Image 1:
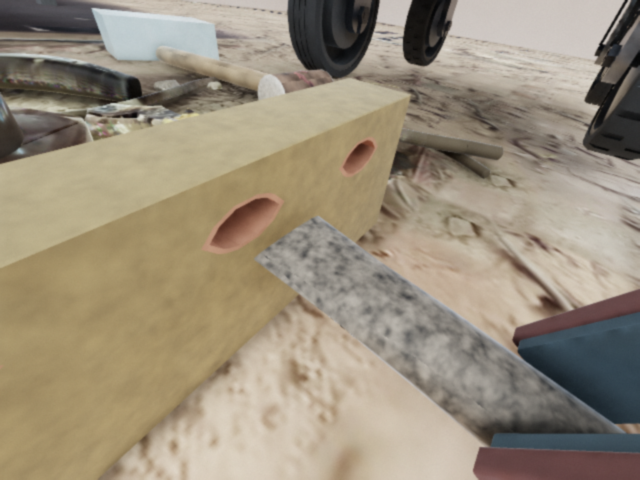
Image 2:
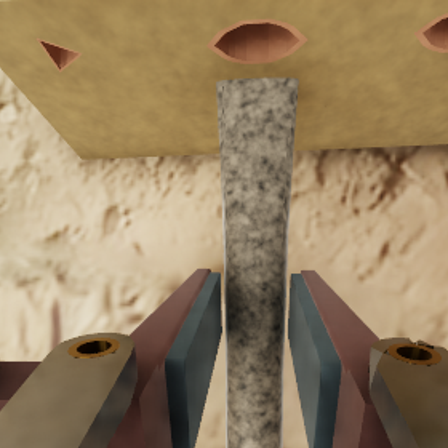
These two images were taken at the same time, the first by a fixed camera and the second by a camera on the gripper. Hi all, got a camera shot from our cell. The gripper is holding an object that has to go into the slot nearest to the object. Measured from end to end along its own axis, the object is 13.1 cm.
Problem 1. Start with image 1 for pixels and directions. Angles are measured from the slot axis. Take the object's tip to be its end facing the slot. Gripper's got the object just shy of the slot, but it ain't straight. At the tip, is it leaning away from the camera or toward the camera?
Toward
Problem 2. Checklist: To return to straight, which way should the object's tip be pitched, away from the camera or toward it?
The tip should be pitched 6° away from the camera.
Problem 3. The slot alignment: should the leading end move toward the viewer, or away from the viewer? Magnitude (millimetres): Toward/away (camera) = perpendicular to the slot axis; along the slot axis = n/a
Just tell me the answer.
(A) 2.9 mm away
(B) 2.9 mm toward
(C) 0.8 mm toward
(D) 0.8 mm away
A
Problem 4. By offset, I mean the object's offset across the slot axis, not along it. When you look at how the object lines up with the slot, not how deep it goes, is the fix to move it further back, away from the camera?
Yes
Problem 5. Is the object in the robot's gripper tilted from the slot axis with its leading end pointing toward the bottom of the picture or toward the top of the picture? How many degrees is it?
up, 7°
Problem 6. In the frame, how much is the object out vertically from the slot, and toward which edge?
2.8 mm, toward the top edge
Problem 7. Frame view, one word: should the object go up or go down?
down
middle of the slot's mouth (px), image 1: [247, 222]
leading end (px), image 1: [288, 234]
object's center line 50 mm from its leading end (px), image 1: [468, 374]
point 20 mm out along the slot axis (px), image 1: [302, 255]
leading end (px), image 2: [257, 79]
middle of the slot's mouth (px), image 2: [256, 43]
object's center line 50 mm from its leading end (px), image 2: [255, 255]
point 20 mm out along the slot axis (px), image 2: [257, 105]
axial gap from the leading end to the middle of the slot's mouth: 15.1 mm
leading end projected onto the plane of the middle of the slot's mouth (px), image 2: [256, 30]
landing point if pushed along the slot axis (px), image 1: [247, 210]
